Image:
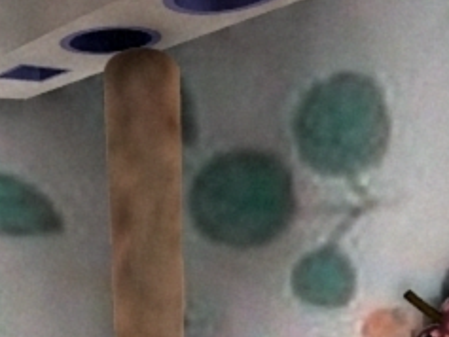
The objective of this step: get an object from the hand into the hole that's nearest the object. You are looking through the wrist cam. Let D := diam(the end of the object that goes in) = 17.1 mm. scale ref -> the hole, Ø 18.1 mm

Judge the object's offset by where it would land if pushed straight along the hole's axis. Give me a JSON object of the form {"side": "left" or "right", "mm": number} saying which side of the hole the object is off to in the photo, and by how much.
{"side": "right", "mm": 6.4}

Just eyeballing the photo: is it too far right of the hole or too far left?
It's too far right.

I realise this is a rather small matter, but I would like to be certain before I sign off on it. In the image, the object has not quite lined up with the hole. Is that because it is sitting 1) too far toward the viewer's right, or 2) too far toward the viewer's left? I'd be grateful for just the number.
1

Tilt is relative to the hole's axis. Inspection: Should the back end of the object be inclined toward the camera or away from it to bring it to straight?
The back end should be inclined 8.3° away from the camera.

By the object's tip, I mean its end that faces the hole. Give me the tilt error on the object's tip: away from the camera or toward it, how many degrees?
Away from the camera, 8.3°

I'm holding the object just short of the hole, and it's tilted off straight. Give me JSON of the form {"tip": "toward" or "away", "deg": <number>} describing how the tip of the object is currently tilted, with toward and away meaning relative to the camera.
{"tip": "away", "deg": 8.3}

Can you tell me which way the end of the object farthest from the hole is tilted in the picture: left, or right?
Left

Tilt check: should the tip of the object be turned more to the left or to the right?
left

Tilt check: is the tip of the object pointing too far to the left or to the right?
right
